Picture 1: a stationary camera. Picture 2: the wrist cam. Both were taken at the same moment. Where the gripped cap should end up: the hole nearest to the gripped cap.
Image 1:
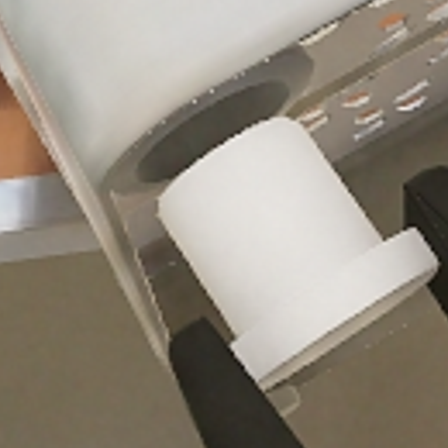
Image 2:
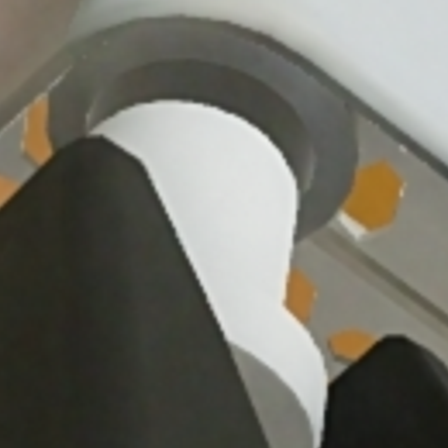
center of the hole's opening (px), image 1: [212, 131]
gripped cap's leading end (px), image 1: [223, 161]
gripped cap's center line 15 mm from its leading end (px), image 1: [333, 325]
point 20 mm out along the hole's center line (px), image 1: [347, 355]
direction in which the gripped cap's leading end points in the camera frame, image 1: [-0.54, -0.82, 0.21]
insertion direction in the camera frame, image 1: [-0.49, -0.83, 0.26]
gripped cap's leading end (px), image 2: [188, 172]
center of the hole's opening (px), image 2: [199, 149]
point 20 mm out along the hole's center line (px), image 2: [124, 446]
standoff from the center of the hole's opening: 2.6 mm
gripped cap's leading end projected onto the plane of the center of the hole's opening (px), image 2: [196, 141]
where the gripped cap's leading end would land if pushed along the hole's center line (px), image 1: [206, 133]

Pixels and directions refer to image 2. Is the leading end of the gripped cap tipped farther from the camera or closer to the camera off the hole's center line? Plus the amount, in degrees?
closer, 4.2 deg

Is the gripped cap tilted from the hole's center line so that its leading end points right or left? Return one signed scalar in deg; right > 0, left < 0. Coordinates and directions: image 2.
-1.3

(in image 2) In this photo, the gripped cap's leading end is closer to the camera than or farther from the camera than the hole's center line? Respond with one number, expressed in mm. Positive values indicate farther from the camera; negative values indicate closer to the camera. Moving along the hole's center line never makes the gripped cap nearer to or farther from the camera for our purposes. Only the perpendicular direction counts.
-0.6
